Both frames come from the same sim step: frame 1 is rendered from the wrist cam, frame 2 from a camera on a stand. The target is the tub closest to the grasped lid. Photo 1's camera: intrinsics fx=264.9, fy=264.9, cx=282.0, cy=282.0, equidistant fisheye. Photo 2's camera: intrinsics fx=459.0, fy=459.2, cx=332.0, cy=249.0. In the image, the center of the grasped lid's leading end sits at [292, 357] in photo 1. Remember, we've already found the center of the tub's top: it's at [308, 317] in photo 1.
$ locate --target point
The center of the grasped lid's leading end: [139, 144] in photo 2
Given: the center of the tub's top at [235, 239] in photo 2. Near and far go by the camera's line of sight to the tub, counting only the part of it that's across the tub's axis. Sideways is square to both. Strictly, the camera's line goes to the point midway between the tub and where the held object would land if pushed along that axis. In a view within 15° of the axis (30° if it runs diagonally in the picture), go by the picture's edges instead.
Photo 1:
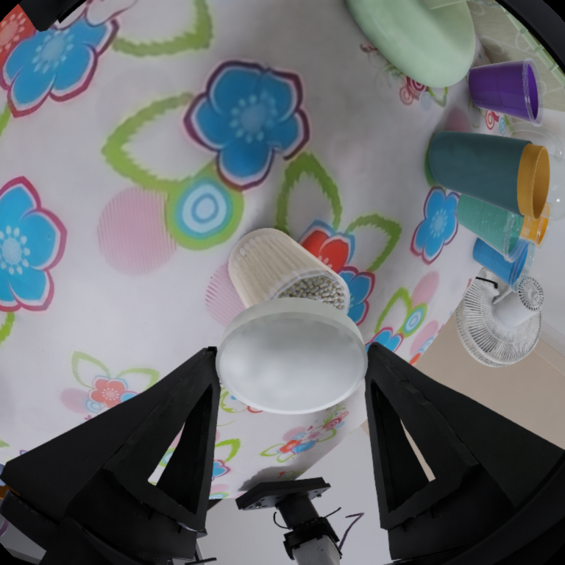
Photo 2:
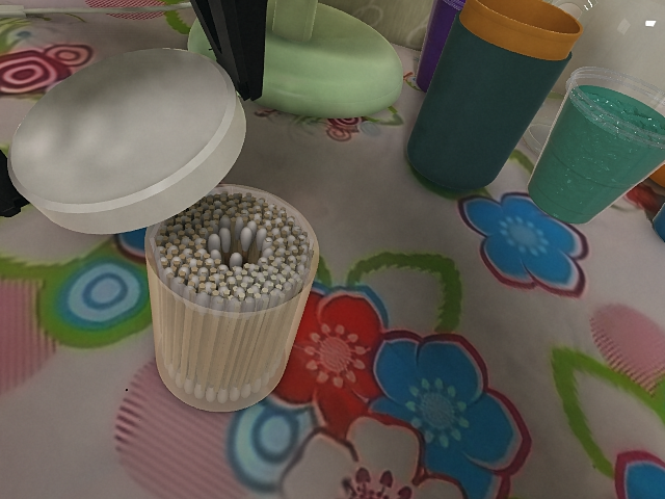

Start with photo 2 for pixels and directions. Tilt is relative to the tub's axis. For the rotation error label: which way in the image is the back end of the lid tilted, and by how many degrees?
Left, 22°
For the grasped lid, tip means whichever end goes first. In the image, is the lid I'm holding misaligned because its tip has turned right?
Yes
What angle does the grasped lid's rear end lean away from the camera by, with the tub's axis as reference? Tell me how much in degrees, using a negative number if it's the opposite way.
-8
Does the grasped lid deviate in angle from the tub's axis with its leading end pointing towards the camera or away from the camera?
Away
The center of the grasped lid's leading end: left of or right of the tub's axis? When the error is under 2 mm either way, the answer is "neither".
Left
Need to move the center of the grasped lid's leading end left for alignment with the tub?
No
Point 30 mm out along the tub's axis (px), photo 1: [339, 353]
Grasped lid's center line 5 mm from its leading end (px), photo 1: [292, 367]
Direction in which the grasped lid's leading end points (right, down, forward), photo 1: [0.01, -0.49, 0.87]
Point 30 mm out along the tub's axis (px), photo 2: [243, 162]
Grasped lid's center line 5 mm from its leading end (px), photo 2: [129, 129]
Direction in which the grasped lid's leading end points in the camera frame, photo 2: [0.14, 0.53, 0.84]
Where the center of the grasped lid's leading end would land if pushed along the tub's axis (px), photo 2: [147, 232]
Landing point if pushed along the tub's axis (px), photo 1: [263, 313]
